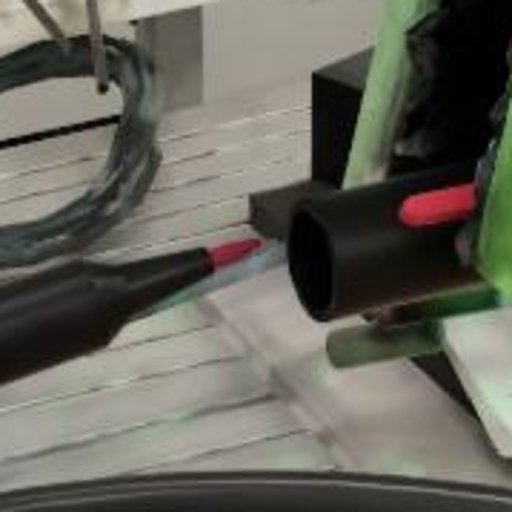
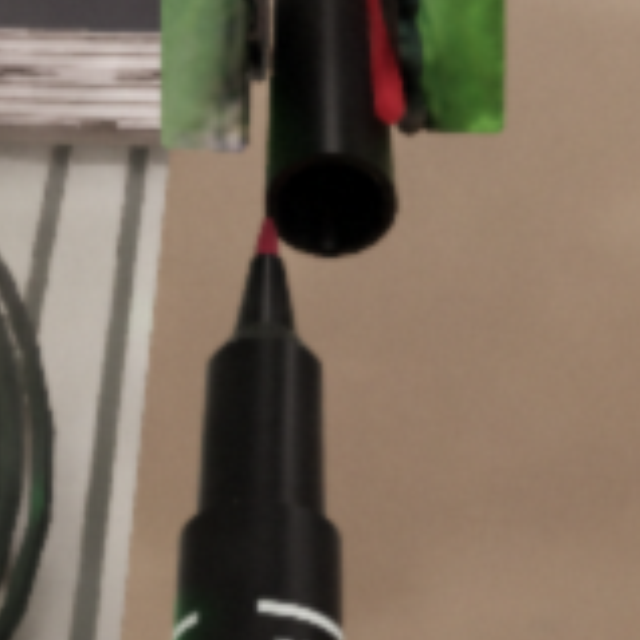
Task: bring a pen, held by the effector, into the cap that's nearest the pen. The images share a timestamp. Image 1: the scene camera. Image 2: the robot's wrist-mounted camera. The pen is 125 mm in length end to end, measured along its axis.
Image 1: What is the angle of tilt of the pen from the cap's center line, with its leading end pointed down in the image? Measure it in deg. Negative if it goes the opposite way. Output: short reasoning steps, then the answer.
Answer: Leading end at (262, 241)
20 mm back along its center line: (48, 317)
If it were straight, that would be at (44, 292)
The difference has a component of 25.5 px down in the image
At about 11.44 px/mm, that's 25.5 / 11.44 = 2.2 mm
Its back end leans asin(2.2 / 20) = 6° that way, so its leading end points up in the image
=> -6
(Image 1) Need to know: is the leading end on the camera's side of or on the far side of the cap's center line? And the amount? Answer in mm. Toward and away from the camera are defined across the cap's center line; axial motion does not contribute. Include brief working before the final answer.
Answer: Image 1: leading end at (262, 241), cap at (310, 261)
Image 2: leading end at (268, 219), cap at (330, 206)
Let g be the gap along the axis, d the offset away from image 1's camera, and s the offset downward in image 1
s ≈ -2.7 mm
In image 1 it looks 3.6 mm out along the axis: 0.93 g + 0.36 d = 3.6
In image 2 it looks -5.0 mm across the axis (right is positive): -0.91 d + 0.42 s = -5.0
Solving: g = 2.2 mm, d = 4.2 mm
=> Far side, 4.2 mm
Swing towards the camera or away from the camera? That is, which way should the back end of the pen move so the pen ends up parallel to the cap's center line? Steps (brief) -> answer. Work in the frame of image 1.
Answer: If it were straight, the pen would be seen about 70° from end-on
It's seen about 73° from end-on
Its back end leans 73 - 70 = 3° away from the camera, so its leading end points towards the camera
=> Towards
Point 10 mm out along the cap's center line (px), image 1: (198, 288)
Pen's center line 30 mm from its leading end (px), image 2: (261, 532)
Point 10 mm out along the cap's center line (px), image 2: (332, 286)
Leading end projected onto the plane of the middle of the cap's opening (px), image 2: (268, 202)
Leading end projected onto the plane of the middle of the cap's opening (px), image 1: (286, 235)
